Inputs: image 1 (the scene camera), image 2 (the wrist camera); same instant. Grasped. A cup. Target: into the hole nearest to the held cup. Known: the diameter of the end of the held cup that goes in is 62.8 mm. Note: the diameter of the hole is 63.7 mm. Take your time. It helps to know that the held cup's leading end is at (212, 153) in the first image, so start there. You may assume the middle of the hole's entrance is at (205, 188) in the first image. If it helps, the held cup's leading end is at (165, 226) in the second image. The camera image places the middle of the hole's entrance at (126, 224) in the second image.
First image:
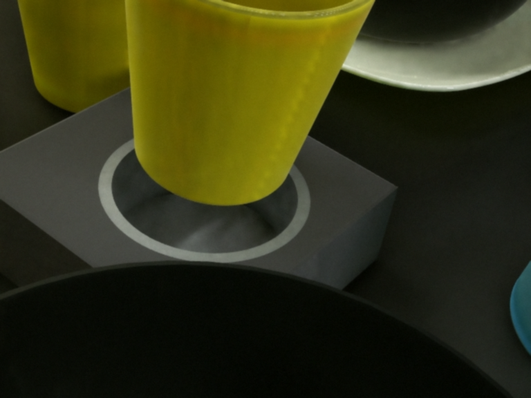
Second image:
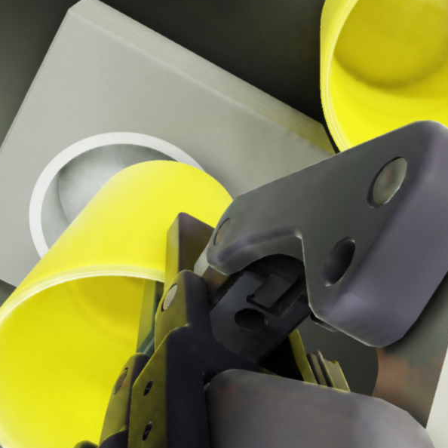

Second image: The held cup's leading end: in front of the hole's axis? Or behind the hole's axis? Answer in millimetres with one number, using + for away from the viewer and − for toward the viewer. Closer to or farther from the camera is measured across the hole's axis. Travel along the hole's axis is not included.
-5
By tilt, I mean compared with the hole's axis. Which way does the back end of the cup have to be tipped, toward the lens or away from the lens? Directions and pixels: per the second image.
Toward the lens
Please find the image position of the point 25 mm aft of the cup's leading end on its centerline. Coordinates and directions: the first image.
(223, 97)
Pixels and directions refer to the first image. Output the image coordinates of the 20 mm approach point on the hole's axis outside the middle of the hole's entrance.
(211, 141)
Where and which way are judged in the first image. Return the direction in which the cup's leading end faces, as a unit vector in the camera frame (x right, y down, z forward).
[-0.19, 0.72, 0.67]
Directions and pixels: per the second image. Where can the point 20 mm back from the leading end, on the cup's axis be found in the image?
(158, 257)
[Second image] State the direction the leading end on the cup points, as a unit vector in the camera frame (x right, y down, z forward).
[0.07, -0.38, 0.92]
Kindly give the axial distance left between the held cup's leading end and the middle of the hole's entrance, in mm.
4
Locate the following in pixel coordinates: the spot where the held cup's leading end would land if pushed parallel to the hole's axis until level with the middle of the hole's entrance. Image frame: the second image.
(166, 221)
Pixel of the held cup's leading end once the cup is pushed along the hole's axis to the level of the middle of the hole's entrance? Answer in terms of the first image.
(211, 162)
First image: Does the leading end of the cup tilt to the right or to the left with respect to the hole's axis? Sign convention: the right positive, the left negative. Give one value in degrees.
-3
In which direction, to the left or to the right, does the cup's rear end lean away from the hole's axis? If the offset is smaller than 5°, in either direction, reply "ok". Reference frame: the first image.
ok
